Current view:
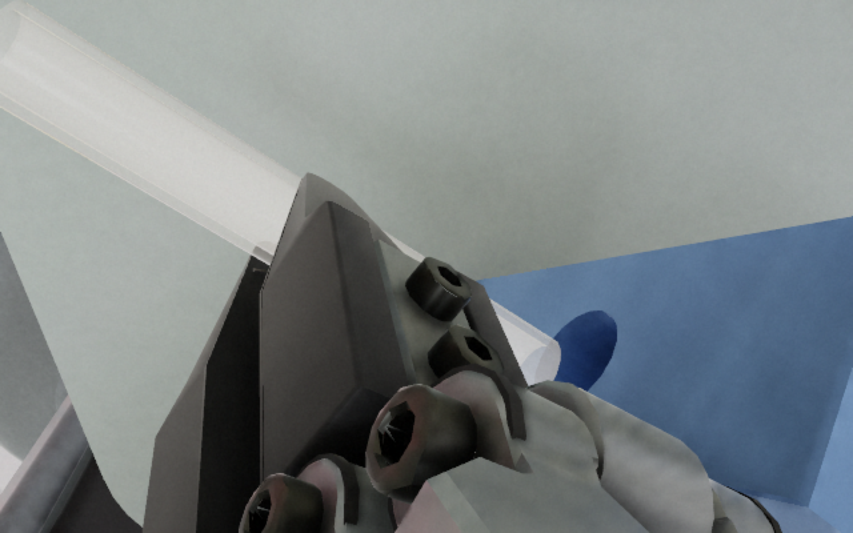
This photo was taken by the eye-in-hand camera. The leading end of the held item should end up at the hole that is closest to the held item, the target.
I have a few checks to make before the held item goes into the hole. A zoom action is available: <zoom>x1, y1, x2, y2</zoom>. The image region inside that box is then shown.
<zoom>450, 290, 680, 520</zoom>
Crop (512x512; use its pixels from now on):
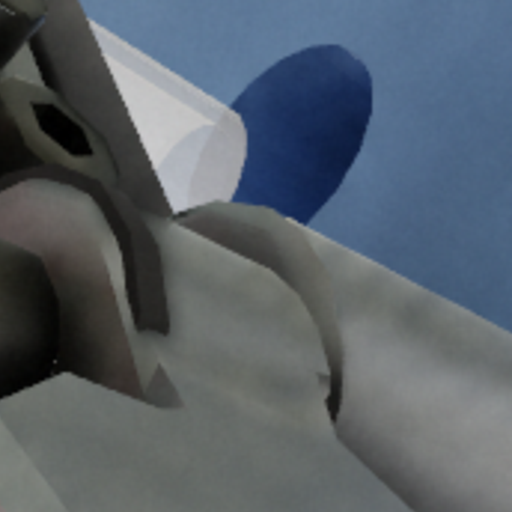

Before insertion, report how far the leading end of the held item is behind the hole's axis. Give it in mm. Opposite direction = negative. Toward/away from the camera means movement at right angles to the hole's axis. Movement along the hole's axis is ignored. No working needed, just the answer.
+4

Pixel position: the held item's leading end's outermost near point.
(222, 215)

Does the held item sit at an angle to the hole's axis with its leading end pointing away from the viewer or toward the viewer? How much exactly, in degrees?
1° toward

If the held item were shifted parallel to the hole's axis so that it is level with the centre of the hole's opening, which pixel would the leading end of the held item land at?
(205, 200)

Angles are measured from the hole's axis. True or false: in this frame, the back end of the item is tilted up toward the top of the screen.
False

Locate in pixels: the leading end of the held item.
(185, 185)

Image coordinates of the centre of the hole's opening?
(275, 149)

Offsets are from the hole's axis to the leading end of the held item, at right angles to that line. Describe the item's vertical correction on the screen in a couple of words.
Move it up

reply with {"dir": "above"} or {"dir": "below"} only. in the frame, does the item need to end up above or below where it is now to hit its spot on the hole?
{"dir": "above"}

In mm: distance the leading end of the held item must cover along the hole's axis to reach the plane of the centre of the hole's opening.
2 mm

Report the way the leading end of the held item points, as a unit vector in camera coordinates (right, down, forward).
[0.81, 0.51, 0.30]

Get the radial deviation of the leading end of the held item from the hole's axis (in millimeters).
7
